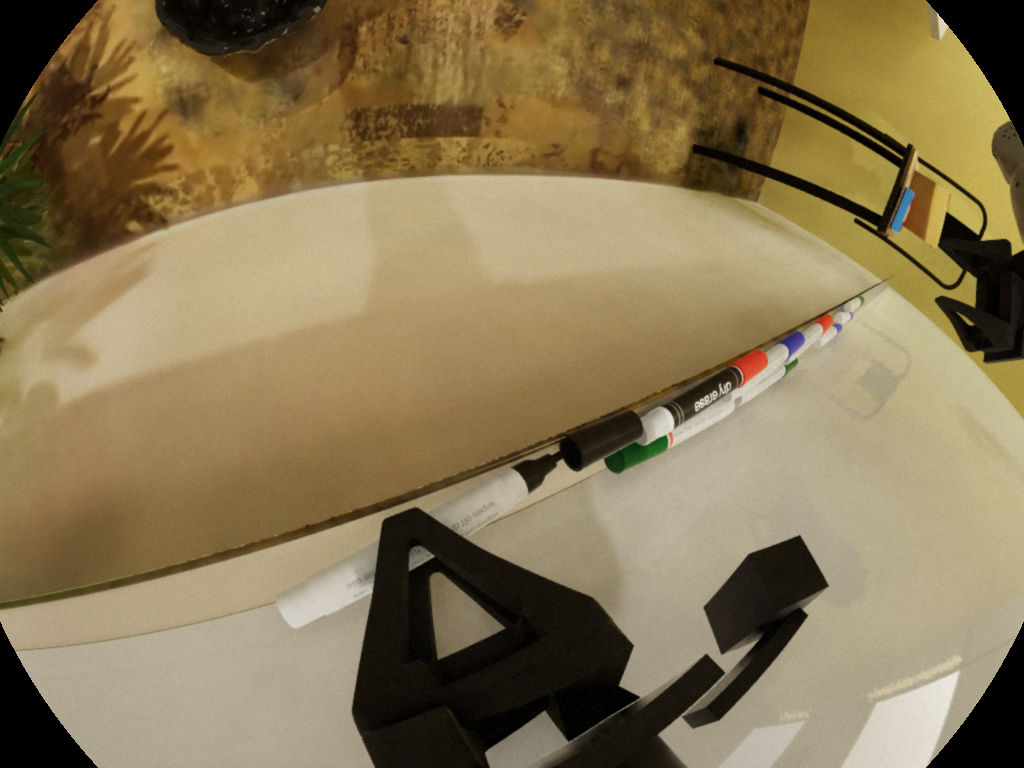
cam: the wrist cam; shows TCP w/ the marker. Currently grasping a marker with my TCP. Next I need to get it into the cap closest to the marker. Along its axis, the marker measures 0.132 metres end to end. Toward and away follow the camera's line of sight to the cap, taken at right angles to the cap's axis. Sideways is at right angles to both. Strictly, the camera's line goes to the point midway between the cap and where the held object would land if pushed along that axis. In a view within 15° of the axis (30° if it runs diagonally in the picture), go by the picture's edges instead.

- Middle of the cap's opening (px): (571, 453)
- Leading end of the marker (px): (564, 452)
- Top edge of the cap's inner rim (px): (564, 438)
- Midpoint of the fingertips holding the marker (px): (409, 528)
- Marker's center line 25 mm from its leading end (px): (521, 480)
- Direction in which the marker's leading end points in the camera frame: [0.78, -0.37, 0.50]
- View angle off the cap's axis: 59 degrees
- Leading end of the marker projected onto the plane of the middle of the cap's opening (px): (566, 451)
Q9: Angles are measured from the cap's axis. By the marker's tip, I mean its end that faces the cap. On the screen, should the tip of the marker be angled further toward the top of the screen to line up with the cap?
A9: No
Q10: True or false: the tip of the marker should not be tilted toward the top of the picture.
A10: True
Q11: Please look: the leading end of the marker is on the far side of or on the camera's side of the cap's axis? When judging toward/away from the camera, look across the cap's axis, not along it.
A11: Far side
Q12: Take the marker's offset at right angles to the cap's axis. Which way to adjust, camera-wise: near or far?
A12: Near.
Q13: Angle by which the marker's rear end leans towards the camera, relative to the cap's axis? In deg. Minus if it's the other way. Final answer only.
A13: 2
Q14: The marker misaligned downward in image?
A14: No
